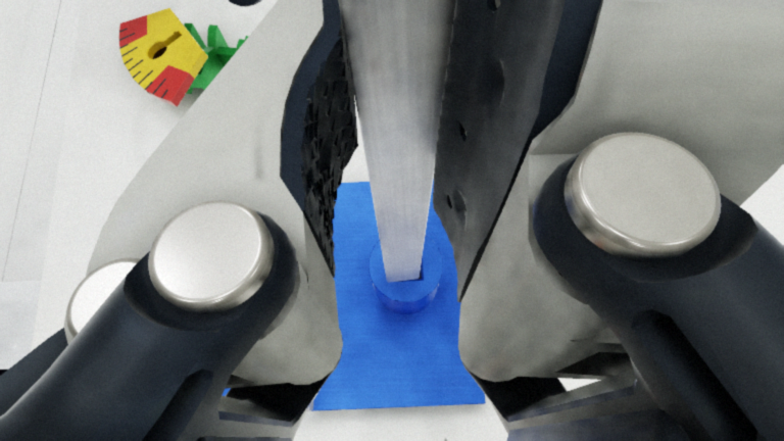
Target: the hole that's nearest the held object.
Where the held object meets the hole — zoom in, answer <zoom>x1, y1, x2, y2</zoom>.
<zoom>320, 220, 430, 330</zoom>
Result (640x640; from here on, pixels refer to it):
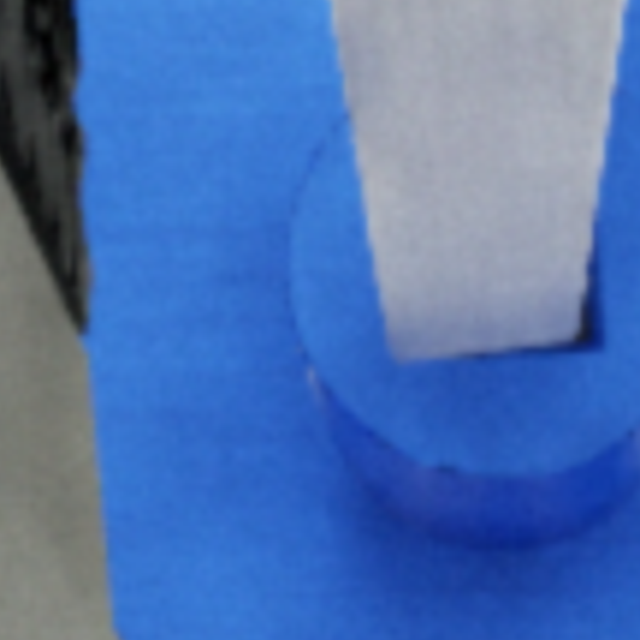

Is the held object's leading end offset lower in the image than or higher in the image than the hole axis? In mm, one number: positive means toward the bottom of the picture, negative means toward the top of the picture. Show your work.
Lower end at (473, 262), hole at (500, 258)
Gap along the axis ≈ 18.2 mm
Pushed straight in, it lands at (475, 318)
Its miss has a component of 60.3 px toward the bottom of the picture
Scale that way ≈ 11.95 px/mm
Offset = 60.3 / 11.95 = 5.0 mm
So: 5.0

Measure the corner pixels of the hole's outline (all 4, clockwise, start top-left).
(405, 173), (585, 165), (597, 344), (412, 353)

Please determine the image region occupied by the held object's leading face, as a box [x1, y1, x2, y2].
[370, 161, 578, 365]

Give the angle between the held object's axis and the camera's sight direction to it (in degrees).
15°

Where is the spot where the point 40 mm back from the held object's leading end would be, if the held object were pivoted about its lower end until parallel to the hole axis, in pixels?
(467, 93)
